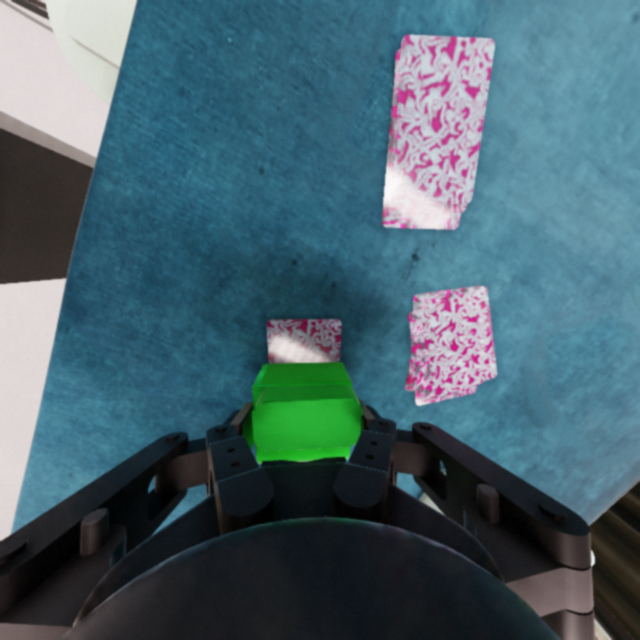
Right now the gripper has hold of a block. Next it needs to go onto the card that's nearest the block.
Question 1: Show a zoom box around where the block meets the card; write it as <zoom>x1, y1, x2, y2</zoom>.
<zoom>140, 260, 410, 530</zoom>
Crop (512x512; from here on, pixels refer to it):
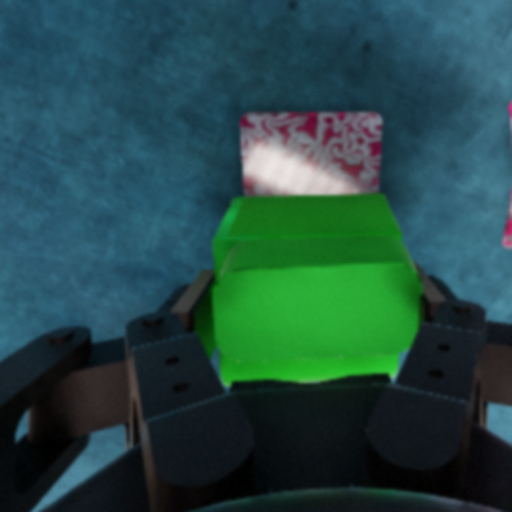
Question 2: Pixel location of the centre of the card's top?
(312, 210)
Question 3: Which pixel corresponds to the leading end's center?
(310, 265)
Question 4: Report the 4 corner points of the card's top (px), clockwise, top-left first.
(239, 112), (383, 111), (374, 293), (248, 298)
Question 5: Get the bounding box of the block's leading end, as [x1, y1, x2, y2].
[233, 192, 384, 336]
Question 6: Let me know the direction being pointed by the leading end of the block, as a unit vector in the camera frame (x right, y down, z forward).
[-0.07, -0.17, 0.98]
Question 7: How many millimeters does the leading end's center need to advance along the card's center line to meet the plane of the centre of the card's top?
10.0 mm
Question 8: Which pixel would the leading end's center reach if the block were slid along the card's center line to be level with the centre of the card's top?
(310, 251)
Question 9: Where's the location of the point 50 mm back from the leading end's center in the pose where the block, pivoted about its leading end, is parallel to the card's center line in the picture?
(312, 370)
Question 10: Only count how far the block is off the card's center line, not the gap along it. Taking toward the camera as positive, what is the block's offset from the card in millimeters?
-20.4 mm
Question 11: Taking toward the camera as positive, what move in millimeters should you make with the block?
20.4 mm
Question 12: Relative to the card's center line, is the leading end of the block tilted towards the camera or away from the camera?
Away
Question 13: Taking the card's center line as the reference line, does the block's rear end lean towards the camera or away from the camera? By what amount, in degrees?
Towards, 6°
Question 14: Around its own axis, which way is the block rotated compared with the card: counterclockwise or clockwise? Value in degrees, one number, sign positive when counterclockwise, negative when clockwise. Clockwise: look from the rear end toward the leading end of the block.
1
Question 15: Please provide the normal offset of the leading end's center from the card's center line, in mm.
20.5 mm
